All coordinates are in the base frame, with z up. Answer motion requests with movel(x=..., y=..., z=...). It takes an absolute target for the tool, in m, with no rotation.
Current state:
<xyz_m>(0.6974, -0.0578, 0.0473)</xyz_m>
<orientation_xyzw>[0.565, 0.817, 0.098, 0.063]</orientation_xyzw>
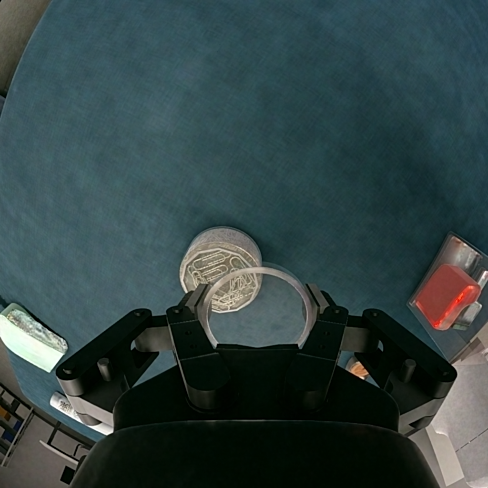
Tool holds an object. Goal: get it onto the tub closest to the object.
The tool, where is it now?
(0.6974, -0.0578, 0.0473)
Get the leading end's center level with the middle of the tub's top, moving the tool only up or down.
movel(x=0.6974, y=-0.0578, z=0.0177)
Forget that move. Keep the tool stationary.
movel(x=0.6974, y=-0.0578, z=0.0473)
